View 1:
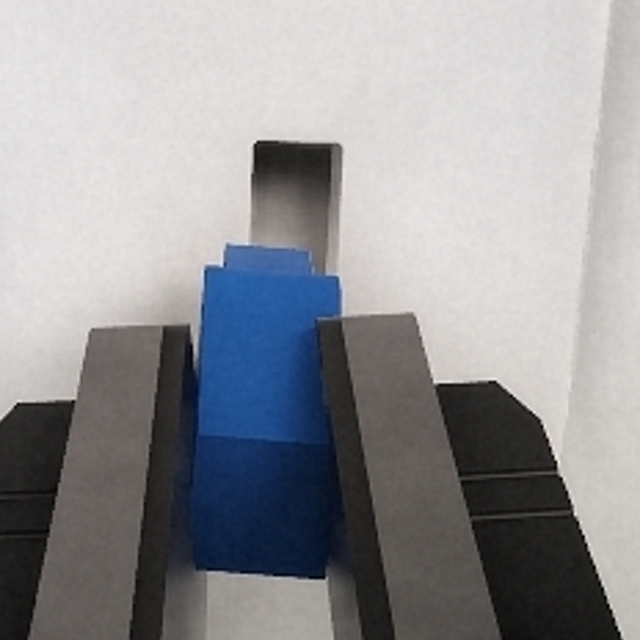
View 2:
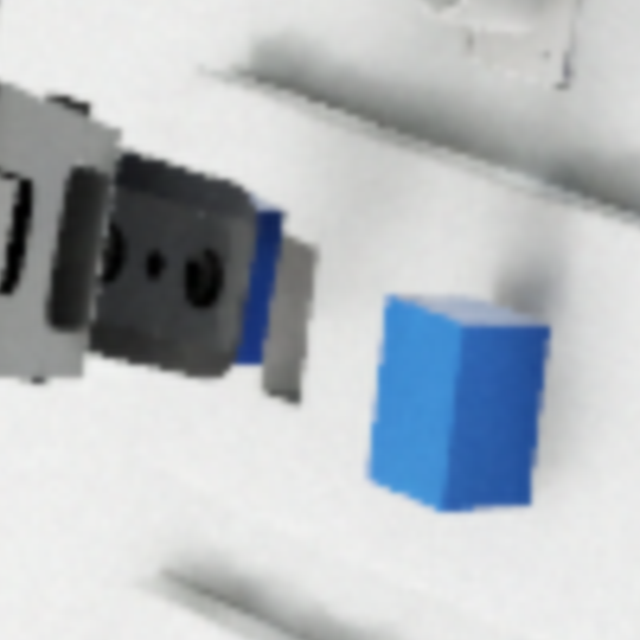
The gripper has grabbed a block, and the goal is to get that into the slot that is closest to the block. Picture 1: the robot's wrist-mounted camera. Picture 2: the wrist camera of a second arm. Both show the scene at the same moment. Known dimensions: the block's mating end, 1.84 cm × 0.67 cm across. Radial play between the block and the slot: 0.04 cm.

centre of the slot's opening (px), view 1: (294, 253)
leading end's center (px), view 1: (257, 355)
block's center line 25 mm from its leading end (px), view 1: (261, 503)
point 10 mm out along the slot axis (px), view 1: (300, 294)
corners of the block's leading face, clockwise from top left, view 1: (225, 243), (310, 250), (288, 462), (206, 456)
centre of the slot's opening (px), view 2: (287, 319)
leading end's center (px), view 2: (255, 279)
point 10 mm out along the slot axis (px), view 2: (231, 317)
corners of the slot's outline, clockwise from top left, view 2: (276, 232), (316, 247), (300, 407), (259, 390)
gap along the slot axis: 9.9 mm
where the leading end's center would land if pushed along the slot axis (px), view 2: (310, 282)
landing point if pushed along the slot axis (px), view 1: (254, 311)
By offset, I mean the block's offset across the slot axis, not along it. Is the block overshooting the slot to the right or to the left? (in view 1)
left
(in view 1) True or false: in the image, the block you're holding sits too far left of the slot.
True
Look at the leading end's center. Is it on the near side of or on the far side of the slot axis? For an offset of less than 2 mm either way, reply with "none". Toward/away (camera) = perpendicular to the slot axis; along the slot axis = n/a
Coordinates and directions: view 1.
far side
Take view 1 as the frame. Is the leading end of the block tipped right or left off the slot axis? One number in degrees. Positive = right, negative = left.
0.6
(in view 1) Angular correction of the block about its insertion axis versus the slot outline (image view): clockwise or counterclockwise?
counterclockwise
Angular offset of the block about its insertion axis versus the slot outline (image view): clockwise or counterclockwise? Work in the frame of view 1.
clockwise
